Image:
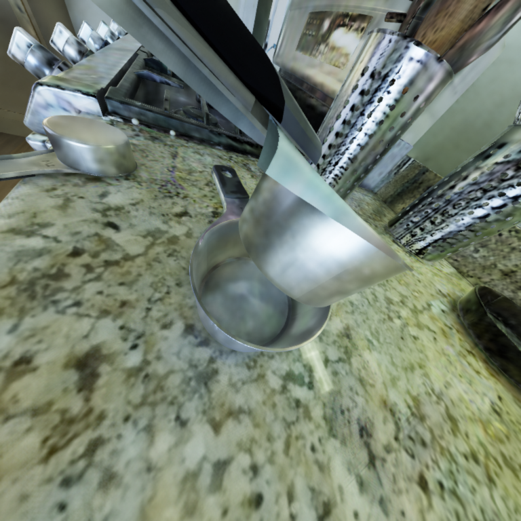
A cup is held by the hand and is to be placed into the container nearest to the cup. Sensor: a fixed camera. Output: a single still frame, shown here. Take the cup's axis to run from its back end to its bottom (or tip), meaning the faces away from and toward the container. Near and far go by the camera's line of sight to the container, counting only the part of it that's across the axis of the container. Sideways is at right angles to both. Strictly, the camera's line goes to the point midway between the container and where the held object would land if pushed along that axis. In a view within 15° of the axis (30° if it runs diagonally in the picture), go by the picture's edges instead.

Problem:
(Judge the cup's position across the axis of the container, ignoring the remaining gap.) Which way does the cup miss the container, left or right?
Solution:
right

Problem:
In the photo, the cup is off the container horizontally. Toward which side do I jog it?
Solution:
The left side

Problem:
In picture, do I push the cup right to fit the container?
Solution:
No

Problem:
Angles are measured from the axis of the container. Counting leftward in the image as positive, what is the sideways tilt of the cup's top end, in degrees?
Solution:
-8°

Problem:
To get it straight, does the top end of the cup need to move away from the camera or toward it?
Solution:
Toward

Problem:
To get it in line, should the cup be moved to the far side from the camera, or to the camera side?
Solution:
To the camera side, 5.2 mm.

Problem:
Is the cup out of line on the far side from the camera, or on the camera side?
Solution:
On the far side from the camera, 5.2 mm.

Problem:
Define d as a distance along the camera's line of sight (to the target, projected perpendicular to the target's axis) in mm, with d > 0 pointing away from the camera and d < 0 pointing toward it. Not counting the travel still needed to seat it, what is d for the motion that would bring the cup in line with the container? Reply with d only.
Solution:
-5.2
